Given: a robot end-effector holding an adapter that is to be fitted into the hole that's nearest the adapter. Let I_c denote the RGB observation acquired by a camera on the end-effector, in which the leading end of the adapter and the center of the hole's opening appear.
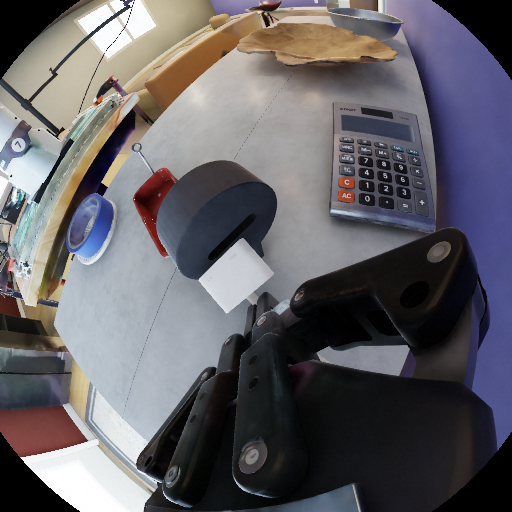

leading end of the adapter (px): (219,260)
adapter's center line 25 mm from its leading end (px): (248,293)
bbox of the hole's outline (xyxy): [208, 213, 255, 259]
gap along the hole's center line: 6.4 mm
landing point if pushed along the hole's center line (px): (213,252)
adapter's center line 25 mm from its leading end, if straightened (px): (246,291)

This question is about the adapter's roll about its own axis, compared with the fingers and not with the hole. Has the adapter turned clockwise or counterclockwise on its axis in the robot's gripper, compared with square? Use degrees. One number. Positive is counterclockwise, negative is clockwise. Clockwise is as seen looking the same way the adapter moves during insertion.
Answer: 6

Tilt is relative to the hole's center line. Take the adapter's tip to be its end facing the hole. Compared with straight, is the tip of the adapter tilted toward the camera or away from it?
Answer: The tip is tilted 19° toward the camera.

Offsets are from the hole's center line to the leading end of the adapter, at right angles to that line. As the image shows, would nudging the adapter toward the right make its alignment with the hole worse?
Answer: No

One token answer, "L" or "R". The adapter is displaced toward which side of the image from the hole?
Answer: L

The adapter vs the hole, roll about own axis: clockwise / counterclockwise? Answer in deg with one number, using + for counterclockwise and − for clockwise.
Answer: 14

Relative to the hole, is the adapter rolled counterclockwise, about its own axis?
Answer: yes
